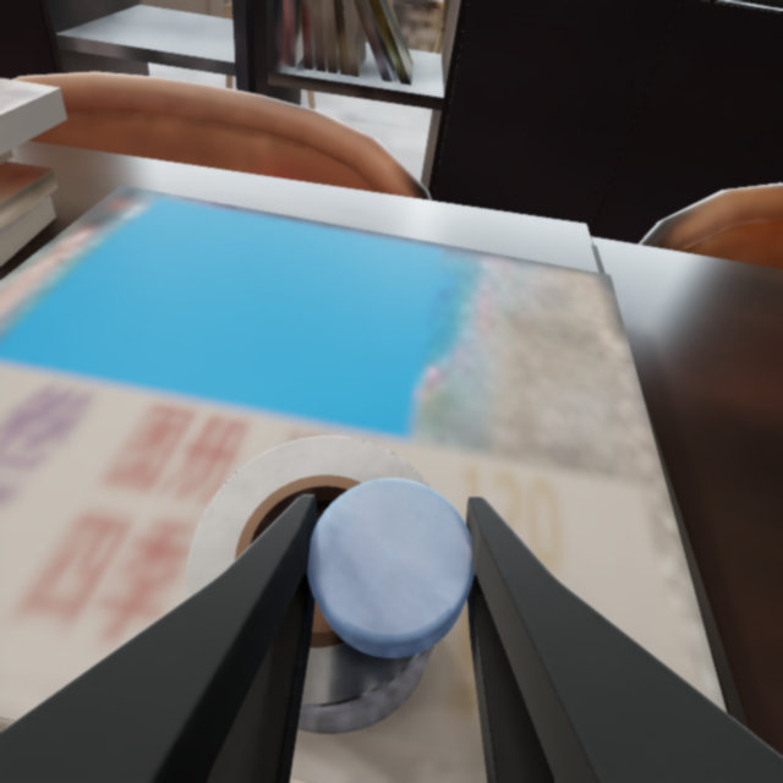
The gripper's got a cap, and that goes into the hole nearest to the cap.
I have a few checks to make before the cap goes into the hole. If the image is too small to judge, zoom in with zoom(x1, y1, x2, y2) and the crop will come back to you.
zoom(170, 313, 640, 783)
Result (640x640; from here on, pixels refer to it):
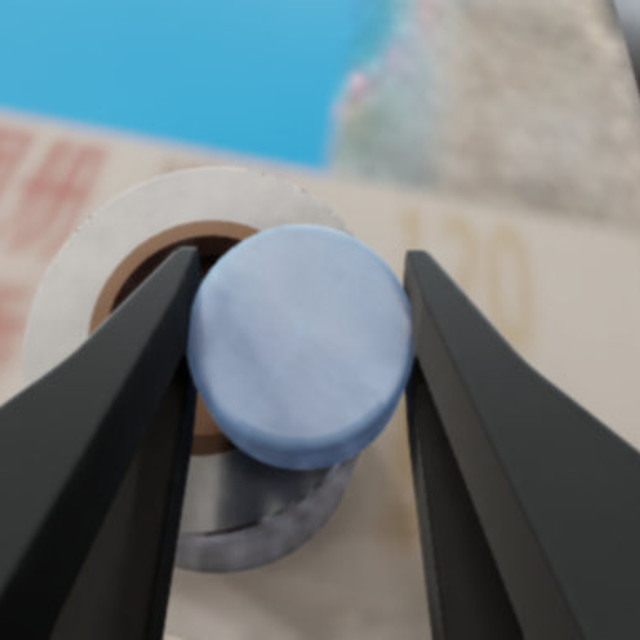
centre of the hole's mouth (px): (204, 329)
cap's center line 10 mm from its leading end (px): (301, 339)
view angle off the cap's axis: 14 deg
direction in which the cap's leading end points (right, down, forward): [0.01, 0.52, 0.85]
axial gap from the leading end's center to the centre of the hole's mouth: 5 mm
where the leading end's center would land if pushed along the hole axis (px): (303, 365)
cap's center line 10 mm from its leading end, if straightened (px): (299, 340)
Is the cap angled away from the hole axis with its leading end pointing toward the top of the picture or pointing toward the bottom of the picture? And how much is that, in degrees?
down, 1 deg
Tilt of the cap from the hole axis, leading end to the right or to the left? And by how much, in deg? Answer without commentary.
left, 1 deg
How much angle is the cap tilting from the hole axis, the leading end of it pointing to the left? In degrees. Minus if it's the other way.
1
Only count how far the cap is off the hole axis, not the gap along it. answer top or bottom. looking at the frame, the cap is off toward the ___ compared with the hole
bottom
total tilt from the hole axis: 1 deg
